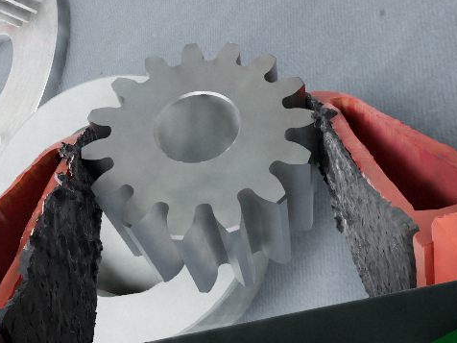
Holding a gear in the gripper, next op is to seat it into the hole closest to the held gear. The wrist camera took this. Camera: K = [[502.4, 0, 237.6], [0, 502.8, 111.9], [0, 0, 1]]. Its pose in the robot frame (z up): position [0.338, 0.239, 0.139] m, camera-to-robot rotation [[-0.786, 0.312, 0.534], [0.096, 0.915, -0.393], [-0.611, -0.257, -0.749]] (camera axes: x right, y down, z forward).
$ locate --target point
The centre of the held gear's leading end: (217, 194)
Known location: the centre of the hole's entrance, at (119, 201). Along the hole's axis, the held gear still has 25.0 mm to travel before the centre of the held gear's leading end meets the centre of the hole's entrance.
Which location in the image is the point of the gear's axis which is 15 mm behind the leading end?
(206, 156)
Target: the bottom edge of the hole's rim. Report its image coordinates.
(112, 297)
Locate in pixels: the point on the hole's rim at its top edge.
(125, 115)
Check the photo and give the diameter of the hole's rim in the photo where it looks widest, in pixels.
186
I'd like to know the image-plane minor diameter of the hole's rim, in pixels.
171
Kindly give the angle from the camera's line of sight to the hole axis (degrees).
17
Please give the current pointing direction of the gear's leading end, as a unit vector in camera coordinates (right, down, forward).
[0.11, 0.61, 0.78]
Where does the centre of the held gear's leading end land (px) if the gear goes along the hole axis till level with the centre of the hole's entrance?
(225, 209)
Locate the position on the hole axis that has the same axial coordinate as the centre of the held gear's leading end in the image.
(89, 184)
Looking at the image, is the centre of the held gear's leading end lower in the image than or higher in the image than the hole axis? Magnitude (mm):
2.3 mm lower
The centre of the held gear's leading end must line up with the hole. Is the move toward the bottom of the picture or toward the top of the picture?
Up
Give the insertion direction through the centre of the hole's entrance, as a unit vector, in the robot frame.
[0.57, -0.08, -0.81]
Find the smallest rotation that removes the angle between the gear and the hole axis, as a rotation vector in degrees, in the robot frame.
[-16, -3, -11]
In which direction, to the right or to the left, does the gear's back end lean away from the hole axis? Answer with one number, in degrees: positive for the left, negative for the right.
4
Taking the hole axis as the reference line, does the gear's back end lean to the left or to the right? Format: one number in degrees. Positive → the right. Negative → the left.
-4
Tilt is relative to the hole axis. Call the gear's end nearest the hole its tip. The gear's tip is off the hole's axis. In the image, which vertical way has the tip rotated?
Down
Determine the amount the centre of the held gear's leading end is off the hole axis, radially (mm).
28.4
